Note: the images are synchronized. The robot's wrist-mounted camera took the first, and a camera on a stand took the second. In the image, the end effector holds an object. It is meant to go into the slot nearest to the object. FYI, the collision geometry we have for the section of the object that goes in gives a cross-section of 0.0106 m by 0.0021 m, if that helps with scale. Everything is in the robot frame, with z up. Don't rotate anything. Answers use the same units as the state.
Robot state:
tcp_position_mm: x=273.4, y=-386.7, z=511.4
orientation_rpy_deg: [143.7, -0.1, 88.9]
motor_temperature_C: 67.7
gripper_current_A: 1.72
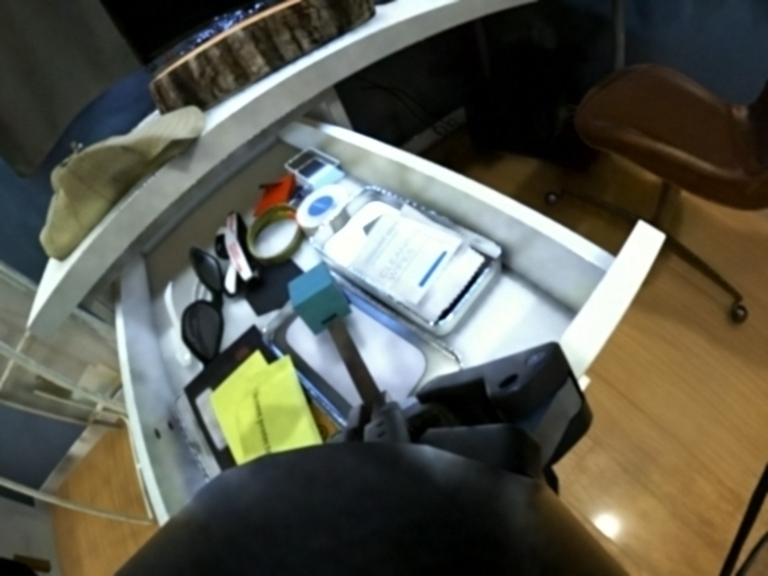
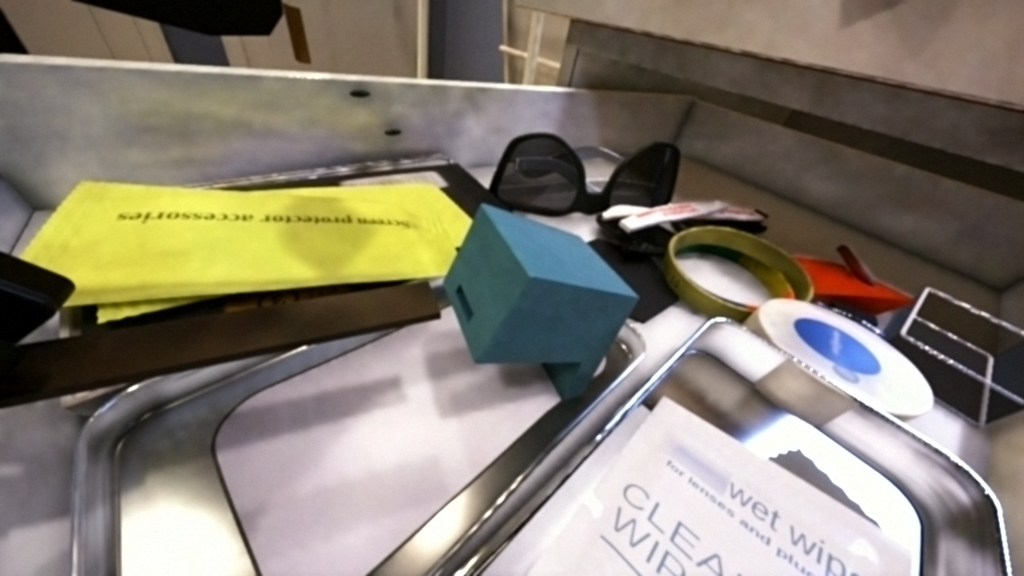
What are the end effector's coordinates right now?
x=273.4, y=-386.7, z=511.4
